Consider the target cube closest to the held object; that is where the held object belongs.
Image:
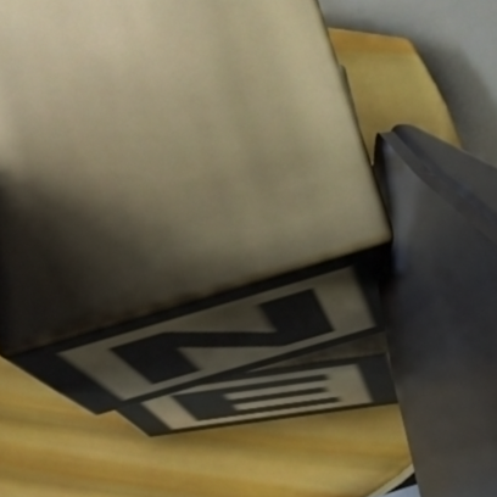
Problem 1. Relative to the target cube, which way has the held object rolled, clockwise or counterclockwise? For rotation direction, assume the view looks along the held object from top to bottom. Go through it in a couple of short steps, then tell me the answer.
Across its bottom, its midline runs from (52, 257) to (367, 161)
Matched to the target cube, that would run from (49, 235) to (372, 184)
So it's rolled about 8° counterclockwise
=> Counterclockwise
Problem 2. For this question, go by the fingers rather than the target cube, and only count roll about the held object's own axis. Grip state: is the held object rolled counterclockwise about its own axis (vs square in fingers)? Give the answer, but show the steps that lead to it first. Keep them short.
Across its bottom, its midline runs from (52, 257) to (367, 161)
Square in the fingers, that would run from (48, 227) to (373, 192)
So it's rolled about 11° counterclockwise
=> Yes
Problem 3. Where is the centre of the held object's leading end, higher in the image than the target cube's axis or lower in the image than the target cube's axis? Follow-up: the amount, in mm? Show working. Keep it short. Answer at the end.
Bottom at (208, 210), target cube at (216, 225)
Gap along the axis ≈ 15.6 mm
Pushed straight on, it lands at (233, 250)
Its miss has a component of 25.6 px down in the image
Scale that way ≈ 10.12 px/mm
Offset = 25.6 / 10.12 = 2.5 mm
=> 2.5 mm lower
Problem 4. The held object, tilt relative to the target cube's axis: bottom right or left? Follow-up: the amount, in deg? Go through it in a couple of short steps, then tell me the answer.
Bottom at (208, 210)
30 mm back along its center line: (146, 107)
If it were straight, that would be at (144, 107)
The difference has a component of 2.5 px right
At about 13.63 px/mm, that's 2.5 / 13.63 = 0.2 mm
Its top leans asin(0.2 / 30) = 0° that way
=> 0 degrees
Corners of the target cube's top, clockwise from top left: (56, 108), (345, 60), (391, 351), (84, 395)
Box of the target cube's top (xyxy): [56, 60, 391, 395]
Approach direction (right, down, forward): [0.20, 0.31, 0.93]
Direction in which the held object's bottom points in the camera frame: [0.19, 0.32, 0.93]
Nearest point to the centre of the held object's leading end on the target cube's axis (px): (190, 183)
